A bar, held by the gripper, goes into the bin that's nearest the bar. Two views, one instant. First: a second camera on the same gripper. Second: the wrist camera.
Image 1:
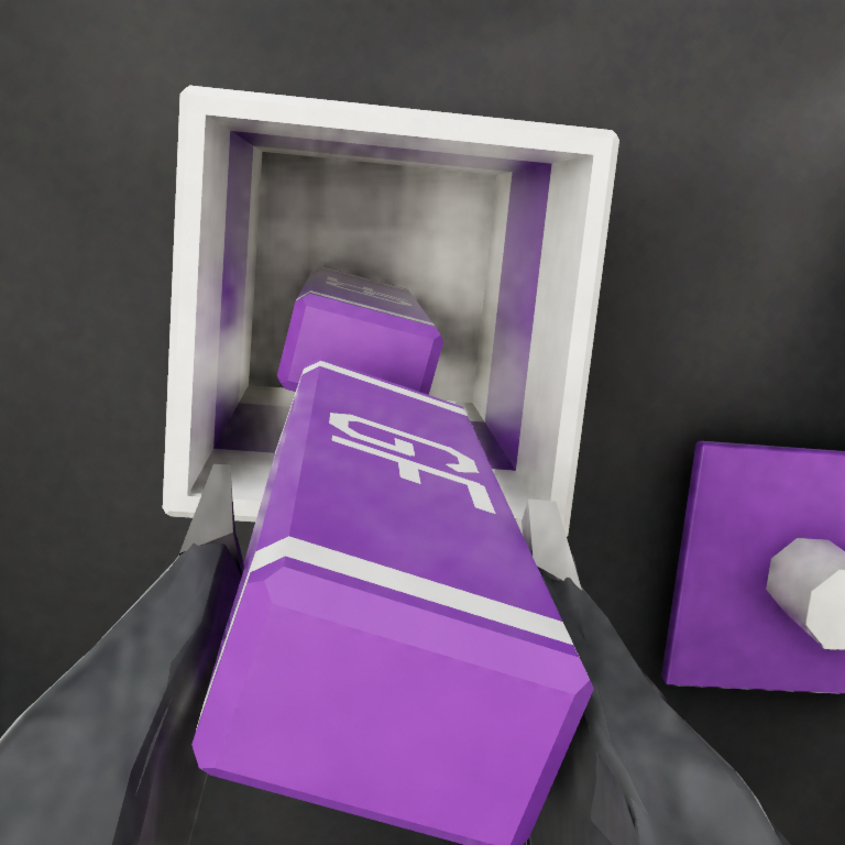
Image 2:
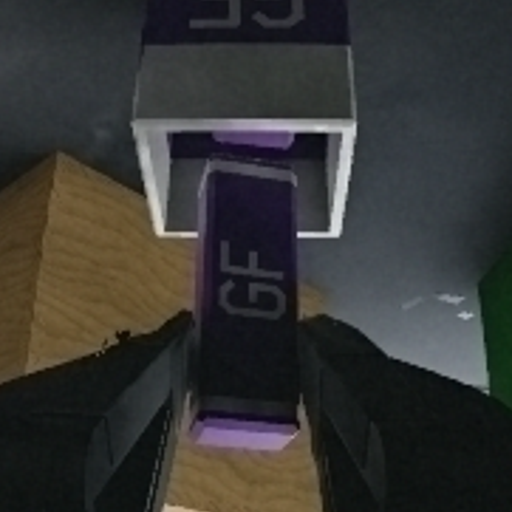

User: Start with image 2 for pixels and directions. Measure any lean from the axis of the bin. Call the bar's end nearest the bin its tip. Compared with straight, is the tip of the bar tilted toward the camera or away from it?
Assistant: The tip is tilted 2° away from the camera.

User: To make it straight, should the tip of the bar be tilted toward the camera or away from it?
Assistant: The tip should be tilted 2° toward the camera.

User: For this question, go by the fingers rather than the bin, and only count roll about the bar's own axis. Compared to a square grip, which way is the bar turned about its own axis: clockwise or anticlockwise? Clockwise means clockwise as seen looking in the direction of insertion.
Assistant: Clockwise

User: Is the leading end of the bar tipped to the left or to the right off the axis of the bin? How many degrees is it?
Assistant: 0 deg

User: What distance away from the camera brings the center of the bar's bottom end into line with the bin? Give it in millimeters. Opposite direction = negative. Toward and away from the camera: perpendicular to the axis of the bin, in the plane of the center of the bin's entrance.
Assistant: 11.6

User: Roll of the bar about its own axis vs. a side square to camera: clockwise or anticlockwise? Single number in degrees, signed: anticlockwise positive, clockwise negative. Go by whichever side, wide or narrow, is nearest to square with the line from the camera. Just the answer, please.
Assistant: -13
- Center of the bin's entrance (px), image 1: [386, 329]
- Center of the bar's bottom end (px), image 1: [373, 432]
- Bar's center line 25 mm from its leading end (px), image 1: [378, 500]
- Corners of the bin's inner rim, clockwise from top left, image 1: [204, 113], [594, 154], [548, 521], [186, 496]
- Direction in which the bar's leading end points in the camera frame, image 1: [-0.07, -0.24, 0.97]
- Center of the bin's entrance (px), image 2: [245, 186]
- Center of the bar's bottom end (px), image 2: [247, 171]
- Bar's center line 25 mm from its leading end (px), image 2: [245, 265]
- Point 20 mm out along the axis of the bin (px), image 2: [244, 258]
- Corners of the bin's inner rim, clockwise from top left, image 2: [144, 131], [343, 131], [330, 233], [164, 232]
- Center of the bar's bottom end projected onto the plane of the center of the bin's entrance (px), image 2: [247, 158]
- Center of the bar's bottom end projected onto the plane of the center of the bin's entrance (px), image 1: [372, 425]

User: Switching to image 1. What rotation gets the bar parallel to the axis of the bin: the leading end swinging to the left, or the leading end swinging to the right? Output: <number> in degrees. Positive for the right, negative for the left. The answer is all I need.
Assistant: 0

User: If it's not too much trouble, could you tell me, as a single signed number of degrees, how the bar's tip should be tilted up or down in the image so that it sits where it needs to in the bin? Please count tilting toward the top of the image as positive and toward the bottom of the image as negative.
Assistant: -2°

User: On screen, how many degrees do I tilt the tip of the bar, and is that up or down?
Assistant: 2°, down
